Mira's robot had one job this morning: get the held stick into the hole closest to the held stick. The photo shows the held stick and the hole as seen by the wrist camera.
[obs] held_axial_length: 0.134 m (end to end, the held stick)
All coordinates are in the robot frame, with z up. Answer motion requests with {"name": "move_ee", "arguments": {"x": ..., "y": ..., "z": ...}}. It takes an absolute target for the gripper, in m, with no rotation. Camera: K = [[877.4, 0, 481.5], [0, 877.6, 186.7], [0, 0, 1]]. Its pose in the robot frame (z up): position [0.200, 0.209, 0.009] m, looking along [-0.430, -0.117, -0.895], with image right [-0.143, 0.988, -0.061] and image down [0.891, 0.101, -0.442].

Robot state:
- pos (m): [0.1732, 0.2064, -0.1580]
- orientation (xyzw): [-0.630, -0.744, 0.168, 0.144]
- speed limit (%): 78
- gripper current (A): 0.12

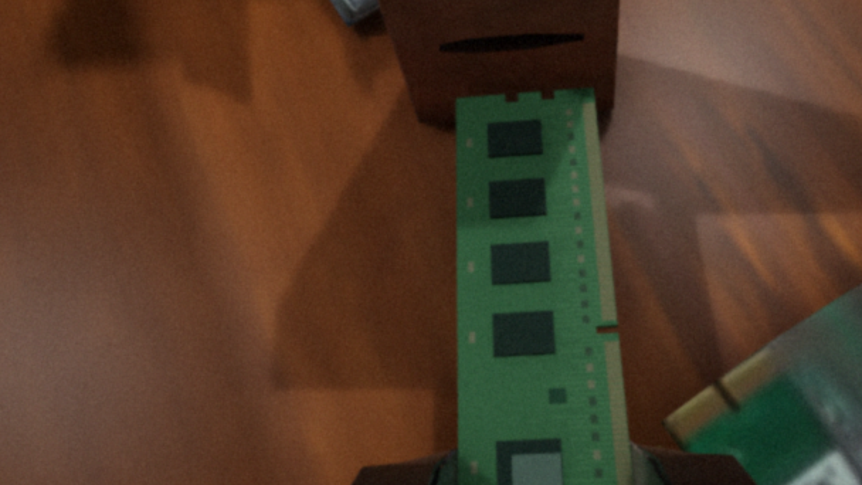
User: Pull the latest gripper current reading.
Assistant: 0.12 A
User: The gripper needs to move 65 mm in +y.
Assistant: {"name": "move_ee", "arguments": {"x": 0.1732, "y": 0.2714, "z": -0.1580}}
